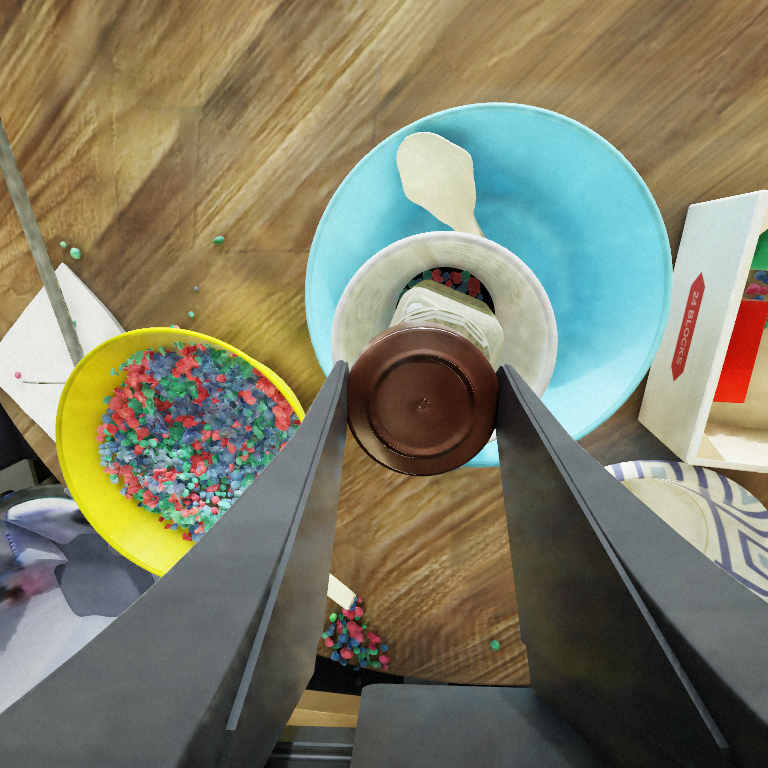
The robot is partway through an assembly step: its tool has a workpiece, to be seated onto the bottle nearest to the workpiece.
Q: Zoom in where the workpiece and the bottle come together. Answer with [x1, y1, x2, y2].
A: [290, 210, 530, 450]
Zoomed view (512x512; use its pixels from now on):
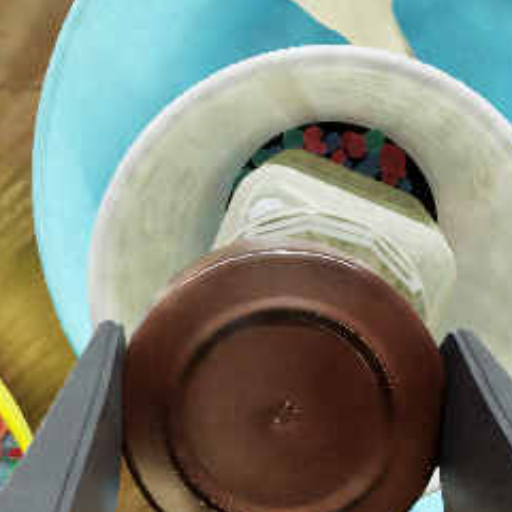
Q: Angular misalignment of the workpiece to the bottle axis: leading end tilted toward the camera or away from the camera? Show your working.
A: If it were straight, the workpiece would be seen about 18° from end-on
It's seen about 16° from end-on
Its tail end leans 18 - 16 = 2° toward the camera, so its leading end points away from the camera
So: Away
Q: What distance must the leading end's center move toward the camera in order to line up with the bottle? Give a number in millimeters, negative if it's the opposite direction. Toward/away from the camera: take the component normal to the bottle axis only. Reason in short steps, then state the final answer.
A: Leading end at (276, 392), bottle at (305, 348)
Gap along the axis ≈ 11.7 mm
Pushed straight on, it lands at (281, 370)
Its miss has a component of 26.9 px away from the camera
Scale that way ≈ 6.21 px/mm
Offset = 26.9 / 6.21 = 4.3 mm
So: 4.3
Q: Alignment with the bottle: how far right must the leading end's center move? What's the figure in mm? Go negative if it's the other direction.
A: 2.9
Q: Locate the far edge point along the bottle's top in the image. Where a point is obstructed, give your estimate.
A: (280, 462)
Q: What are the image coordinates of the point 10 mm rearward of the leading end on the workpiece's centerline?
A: (281, 412)
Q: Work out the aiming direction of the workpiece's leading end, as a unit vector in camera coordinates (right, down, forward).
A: [0.01, -0.25, 0.97]
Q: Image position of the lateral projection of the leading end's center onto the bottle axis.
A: (301, 368)
